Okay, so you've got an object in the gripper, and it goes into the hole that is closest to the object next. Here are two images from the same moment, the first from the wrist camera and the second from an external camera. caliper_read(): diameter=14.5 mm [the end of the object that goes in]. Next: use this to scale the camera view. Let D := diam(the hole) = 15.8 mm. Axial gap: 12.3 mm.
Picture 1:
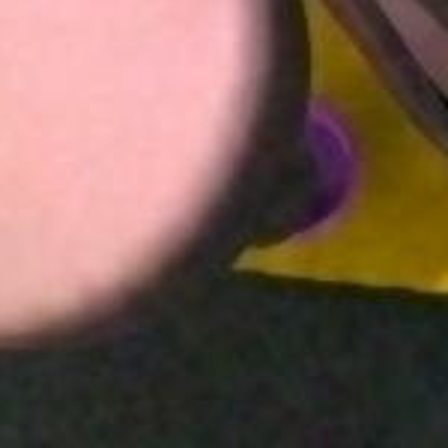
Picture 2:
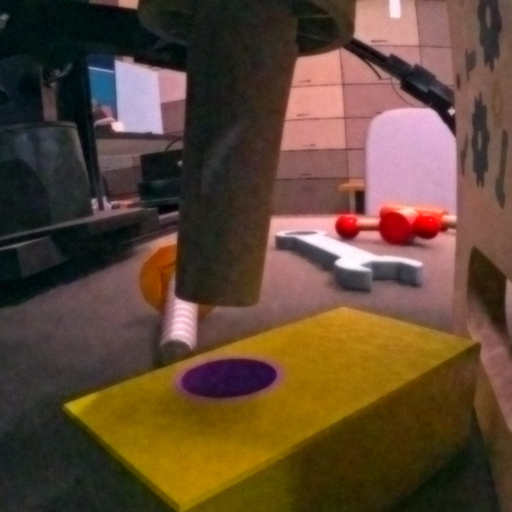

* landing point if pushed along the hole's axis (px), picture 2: [223, 369]
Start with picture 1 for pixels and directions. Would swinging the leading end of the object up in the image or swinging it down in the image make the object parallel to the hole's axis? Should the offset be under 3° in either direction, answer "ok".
up
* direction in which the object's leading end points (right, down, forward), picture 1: [0.26, 0.20, 0.94]
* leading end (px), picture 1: [256, 184]
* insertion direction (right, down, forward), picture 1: [0.08, 0.14, 0.99]
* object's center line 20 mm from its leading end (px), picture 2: [228, 175]
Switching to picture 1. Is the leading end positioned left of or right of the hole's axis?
left
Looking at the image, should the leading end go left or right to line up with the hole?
right
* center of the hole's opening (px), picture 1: [282, 166]
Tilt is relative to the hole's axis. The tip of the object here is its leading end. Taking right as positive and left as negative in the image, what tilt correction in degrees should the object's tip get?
-11°
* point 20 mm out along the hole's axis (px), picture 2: [217, 255]
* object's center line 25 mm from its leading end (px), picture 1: [170, 141]
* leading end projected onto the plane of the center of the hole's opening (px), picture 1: [266, 192]
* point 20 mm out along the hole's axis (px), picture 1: [266, 146]
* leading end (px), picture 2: [216, 299]
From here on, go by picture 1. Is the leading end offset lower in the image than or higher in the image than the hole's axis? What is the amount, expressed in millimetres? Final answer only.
3 mm lower
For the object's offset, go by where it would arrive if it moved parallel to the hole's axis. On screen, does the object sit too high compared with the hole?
No
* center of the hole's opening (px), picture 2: [228, 376]
